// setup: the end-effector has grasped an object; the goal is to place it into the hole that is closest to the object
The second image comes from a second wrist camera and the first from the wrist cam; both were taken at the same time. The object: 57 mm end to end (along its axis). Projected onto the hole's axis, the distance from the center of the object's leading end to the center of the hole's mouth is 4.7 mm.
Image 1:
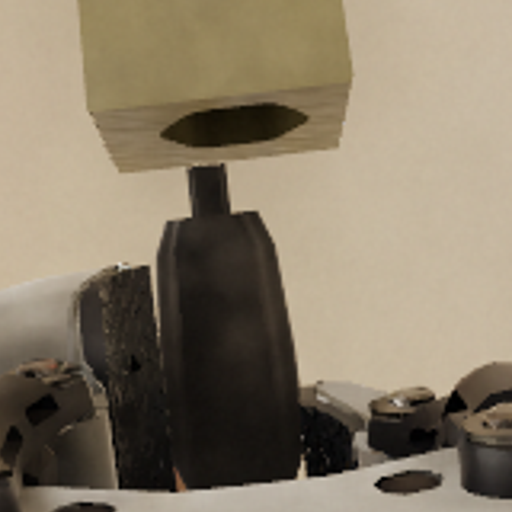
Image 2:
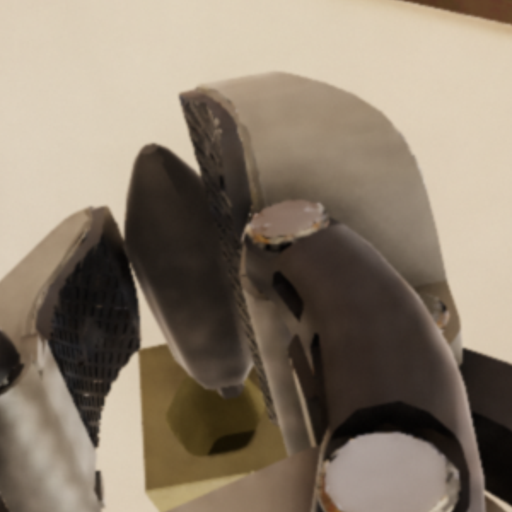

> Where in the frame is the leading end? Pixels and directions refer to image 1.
(205, 165)

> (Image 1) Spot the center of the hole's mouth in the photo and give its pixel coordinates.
(234, 126)

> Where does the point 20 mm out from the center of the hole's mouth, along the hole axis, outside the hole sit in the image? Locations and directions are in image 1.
(251, 266)

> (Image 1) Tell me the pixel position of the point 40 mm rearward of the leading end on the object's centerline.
(238, 446)

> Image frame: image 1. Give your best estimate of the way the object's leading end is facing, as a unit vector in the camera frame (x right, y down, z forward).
[-0.11, -0.99, 0.08]

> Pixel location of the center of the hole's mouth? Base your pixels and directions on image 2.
(214, 410)

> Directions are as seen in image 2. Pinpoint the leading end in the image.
(231, 388)

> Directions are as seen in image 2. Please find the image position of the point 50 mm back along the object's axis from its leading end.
(161, 185)

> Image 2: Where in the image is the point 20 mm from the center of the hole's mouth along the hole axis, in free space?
(190, 359)

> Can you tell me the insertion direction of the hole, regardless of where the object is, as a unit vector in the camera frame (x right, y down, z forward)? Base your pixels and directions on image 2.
[0.30, 0.59, 0.75]

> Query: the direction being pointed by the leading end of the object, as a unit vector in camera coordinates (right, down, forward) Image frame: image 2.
[0.30, 0.74, 0.60]

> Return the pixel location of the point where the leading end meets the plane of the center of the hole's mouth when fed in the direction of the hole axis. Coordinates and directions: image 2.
(235, 399)

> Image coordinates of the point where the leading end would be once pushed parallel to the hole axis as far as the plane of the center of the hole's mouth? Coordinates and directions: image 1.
(202, 133)

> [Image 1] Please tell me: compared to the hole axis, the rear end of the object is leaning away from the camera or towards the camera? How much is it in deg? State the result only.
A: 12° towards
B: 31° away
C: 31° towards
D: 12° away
D

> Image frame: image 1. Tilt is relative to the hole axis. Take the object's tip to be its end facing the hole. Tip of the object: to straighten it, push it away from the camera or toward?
Away

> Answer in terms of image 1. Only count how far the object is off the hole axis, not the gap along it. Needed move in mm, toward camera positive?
1.5 mm

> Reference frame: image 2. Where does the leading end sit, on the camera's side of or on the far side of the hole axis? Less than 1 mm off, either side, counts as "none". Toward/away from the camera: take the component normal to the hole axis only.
none
